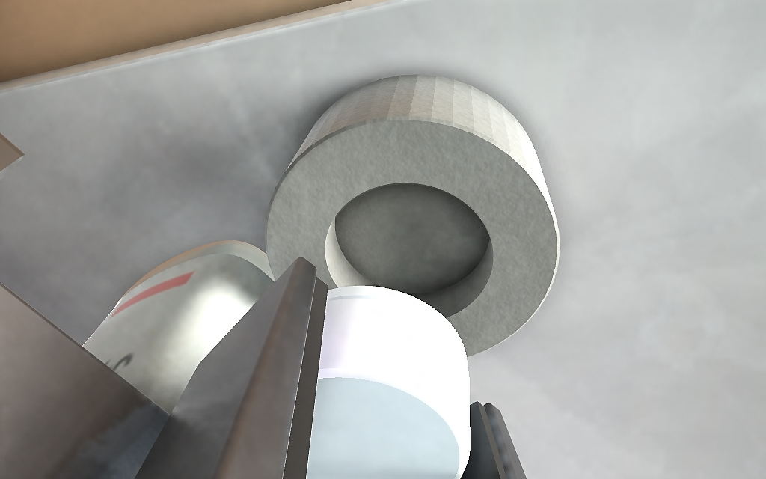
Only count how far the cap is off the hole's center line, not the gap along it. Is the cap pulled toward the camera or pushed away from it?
pushed

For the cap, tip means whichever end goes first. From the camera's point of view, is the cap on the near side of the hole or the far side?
The far side.

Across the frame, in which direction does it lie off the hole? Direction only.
left

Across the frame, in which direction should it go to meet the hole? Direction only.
right

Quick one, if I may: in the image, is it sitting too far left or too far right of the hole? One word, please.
left
